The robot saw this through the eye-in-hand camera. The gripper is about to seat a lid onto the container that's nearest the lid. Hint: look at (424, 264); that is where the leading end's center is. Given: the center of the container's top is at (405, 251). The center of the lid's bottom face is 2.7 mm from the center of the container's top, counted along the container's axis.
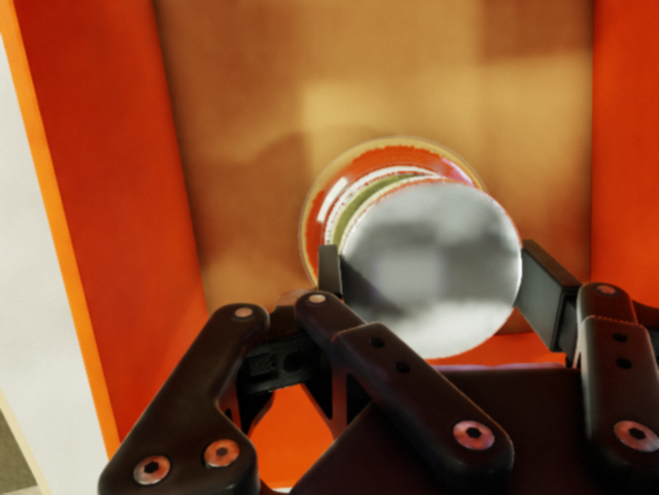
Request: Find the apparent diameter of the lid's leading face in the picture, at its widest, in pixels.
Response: 177 px

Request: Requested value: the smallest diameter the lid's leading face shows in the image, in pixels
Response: 168 px

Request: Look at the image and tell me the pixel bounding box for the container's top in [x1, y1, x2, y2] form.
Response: [326, 171, 485, 325]

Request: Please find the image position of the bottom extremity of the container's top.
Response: (402, 326)

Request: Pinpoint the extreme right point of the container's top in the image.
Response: (486, 251)

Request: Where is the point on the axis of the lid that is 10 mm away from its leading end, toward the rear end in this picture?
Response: (430, 270)

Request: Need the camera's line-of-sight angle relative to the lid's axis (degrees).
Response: 17°

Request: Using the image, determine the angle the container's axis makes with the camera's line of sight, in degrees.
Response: 15°

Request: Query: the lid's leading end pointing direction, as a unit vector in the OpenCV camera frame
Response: [0.01, -0.19, 0.98]

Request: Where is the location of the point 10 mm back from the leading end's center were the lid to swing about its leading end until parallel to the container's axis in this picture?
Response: (429, 271)

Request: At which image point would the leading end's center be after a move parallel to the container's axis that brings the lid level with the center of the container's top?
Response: (423, 262)

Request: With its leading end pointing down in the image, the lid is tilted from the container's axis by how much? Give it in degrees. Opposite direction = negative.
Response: 2

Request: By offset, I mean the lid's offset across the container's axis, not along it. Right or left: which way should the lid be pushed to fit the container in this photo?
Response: It should be pushed to the left.

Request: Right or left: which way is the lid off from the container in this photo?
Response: It's off to the right.

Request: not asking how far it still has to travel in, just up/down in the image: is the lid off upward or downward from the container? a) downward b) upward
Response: a

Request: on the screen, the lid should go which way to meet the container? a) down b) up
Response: b
